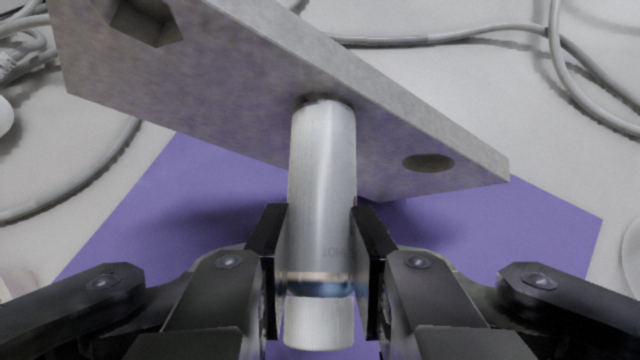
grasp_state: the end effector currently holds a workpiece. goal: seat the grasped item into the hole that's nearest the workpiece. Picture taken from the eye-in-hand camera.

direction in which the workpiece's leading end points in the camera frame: [0.03, -0.95, 0.31]
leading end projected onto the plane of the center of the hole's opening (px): (324, 110)
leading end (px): (323, 114)
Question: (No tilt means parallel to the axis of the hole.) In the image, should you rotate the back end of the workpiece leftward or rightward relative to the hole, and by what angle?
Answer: Leftward, 7°
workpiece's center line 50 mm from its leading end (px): (320, 249)
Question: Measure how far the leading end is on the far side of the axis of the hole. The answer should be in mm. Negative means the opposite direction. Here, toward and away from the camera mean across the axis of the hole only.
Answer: -0.6
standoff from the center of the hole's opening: 1.8 mm
